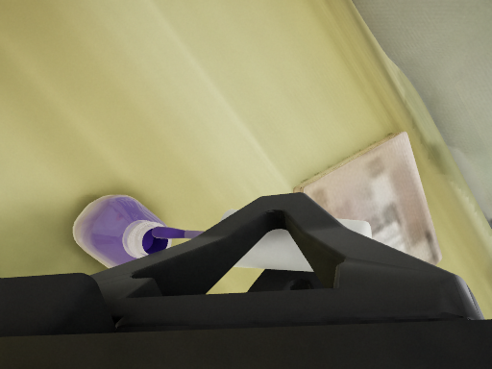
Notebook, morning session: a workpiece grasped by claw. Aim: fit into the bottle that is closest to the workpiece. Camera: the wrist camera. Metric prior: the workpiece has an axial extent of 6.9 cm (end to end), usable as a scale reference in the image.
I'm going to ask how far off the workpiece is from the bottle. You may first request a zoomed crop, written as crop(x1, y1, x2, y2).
crop(110, 150, 210, 250)
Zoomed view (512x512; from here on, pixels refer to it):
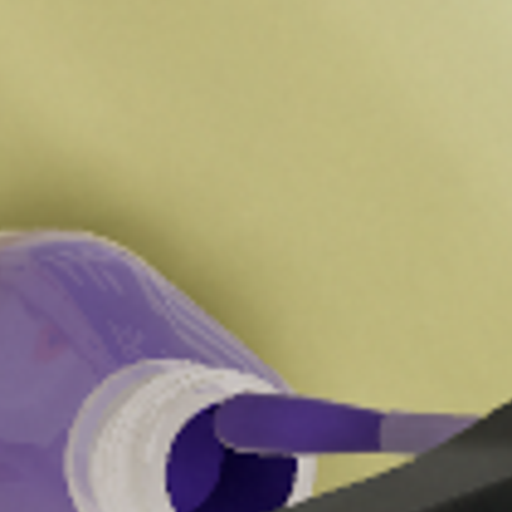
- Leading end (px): (226, 419)
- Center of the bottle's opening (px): (233, 470)
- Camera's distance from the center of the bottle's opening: 15.1 cm
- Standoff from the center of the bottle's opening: 0.0020 m
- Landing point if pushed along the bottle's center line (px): (214, 418)
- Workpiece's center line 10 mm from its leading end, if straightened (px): (290, 429)
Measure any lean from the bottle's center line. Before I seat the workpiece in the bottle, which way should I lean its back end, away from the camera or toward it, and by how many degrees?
Toward the camera, by 31 degrees.
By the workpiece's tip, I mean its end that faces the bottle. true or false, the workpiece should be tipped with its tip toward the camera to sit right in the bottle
false
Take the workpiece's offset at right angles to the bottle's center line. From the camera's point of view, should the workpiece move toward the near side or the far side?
Toward the far side.
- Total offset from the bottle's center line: 0.0037 m
